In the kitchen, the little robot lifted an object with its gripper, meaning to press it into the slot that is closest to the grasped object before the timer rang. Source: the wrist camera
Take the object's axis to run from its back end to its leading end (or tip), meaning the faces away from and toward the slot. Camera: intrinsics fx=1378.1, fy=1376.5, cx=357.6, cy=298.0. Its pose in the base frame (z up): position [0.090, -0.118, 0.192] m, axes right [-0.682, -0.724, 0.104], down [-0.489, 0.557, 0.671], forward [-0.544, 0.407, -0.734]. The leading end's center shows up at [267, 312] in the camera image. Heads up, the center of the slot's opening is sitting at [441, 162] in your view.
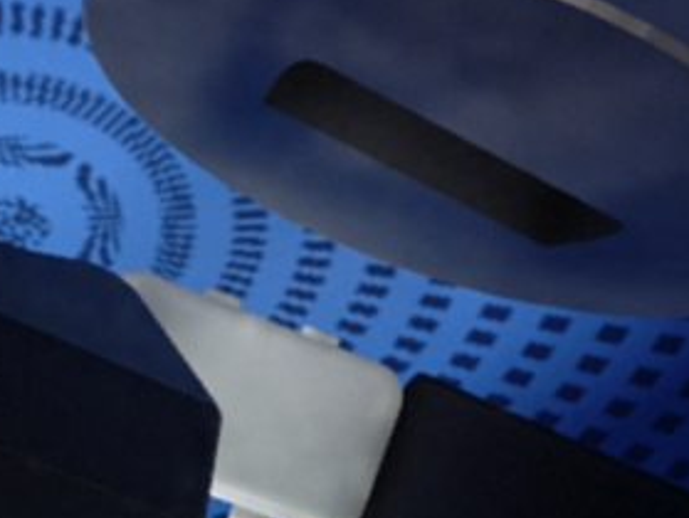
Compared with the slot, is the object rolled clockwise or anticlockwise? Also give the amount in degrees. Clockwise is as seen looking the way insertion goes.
Anticlockwise, 17°
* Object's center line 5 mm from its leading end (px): [243, 371]
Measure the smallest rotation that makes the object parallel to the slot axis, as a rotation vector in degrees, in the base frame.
[1, 0, 0]
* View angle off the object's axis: 76°
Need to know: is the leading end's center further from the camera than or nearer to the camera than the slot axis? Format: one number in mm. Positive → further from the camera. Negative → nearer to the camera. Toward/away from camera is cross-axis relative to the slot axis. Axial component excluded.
7.7
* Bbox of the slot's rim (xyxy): [251, 54, 633, 251]
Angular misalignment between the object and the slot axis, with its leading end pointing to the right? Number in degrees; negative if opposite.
1
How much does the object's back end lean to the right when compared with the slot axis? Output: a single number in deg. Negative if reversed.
-1
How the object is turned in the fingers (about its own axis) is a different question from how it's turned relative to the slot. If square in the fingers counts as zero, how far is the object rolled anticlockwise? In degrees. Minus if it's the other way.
12
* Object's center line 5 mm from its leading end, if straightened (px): [245, 371]
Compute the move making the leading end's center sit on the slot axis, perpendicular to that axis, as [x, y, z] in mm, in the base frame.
[-2.6, -8.8, 6.9]
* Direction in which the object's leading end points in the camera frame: [0.34, -0.90, 0.27]
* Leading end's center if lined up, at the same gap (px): [383, 326]
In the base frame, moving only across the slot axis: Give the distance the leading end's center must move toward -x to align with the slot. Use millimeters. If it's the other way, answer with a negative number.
2.6
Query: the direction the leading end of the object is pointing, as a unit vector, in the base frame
[0.06, -0.64, -0.76]
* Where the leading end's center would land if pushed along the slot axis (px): [325, 158]
